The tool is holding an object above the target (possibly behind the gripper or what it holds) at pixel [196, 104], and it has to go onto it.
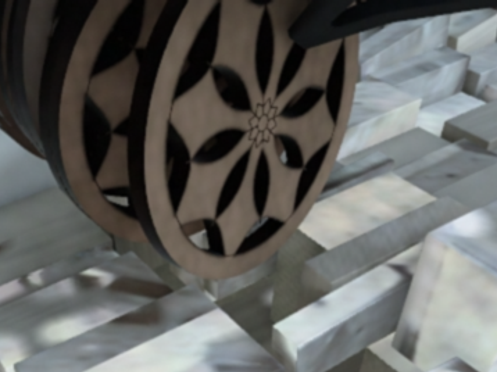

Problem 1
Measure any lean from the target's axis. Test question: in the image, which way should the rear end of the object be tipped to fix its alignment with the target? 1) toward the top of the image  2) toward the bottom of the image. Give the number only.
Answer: 2

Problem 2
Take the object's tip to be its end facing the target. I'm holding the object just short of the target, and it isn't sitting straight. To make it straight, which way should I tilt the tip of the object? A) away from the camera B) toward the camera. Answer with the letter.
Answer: A

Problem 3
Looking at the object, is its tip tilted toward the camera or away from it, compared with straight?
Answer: toward

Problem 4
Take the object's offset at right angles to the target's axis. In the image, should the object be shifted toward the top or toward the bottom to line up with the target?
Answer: Toward the bottom

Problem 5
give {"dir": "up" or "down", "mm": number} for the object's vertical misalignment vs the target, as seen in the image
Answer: {"dir": "up", "mm": 5.4}

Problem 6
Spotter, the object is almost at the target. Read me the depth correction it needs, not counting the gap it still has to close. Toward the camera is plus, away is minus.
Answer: +5.4 mm

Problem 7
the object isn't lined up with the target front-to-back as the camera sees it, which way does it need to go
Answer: forward, toward the camera

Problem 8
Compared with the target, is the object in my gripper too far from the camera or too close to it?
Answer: It's too far from the camera.
